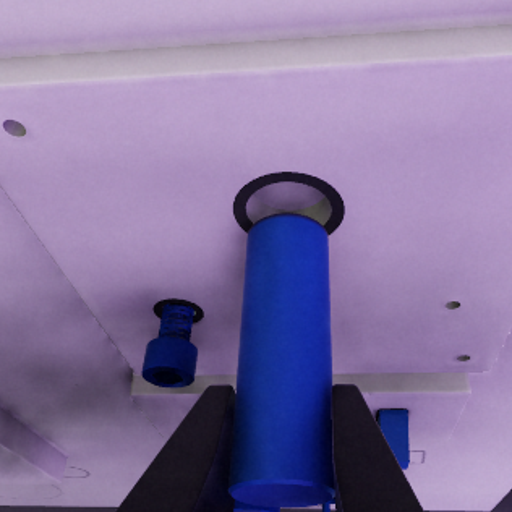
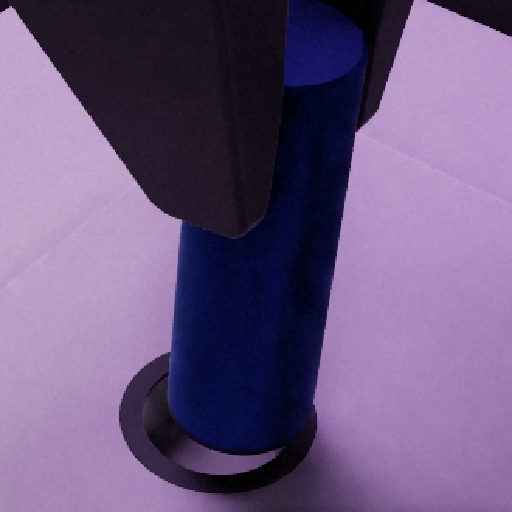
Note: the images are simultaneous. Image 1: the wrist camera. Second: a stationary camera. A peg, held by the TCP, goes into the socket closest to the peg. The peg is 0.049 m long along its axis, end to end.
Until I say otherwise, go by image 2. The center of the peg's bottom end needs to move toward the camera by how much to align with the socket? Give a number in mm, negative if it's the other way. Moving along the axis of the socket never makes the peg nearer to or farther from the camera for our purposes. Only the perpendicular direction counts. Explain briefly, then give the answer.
Image 2: leading end at [239, 401], socket at [218, 414]
Image 1: leading end at [287, 237], socket at [288, 212]
Let g be the gap along the axis, d the offset away from image 2's camera, and s the offset to the right in image 2
s ≈ 2.2 mm
In image 2 it looks 1.6 mm out along the axis: 0.67 g + 0.74 d - 0.01 s = 1.6
In image 1 it looks 5.0 mm out along the axis: 0.75 g - 0.4 d + 0.53 s = 5.0
Solving: g = 4.2 mm, d = -1.6 mm
Answer: -1.6
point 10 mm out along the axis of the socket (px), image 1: [287, 252]
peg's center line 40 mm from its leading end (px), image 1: [283, 436]
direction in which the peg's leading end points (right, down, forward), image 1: [0.02, -0.82, 0.57]
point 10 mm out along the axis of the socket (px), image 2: [224, 352]
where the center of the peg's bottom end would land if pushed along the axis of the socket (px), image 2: [237, 427]
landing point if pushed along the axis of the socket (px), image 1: [288, 221]
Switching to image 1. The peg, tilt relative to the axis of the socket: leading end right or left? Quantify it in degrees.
0°
